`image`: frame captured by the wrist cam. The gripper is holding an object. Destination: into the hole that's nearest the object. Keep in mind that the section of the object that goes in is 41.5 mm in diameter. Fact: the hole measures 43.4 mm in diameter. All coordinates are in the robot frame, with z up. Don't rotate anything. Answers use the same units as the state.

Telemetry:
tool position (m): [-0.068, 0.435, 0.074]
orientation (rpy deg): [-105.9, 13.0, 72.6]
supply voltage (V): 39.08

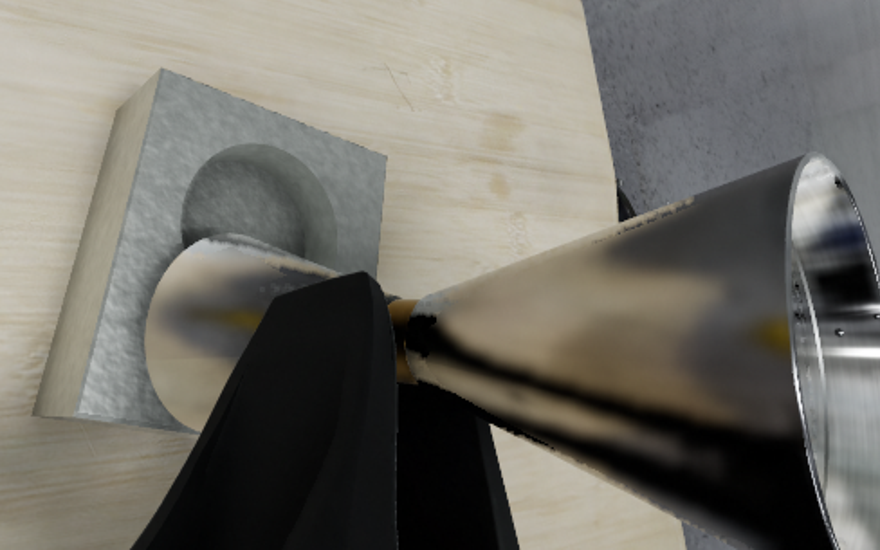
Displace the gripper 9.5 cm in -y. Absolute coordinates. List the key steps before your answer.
Now at [-0.068, 0.435, 0.074]
Move by [0.000, -0.095, 0.000]
x: -0.068 + 0.000 = -0.068
y: 0.435 - 0.095 = 0.340
z: 0.074 + 0.000 = 0.074
Final answer: [-0.068, 0.340, 0.074]
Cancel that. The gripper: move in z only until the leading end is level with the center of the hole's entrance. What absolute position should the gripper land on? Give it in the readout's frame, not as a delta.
[-0.068, 0.435, 0.068]
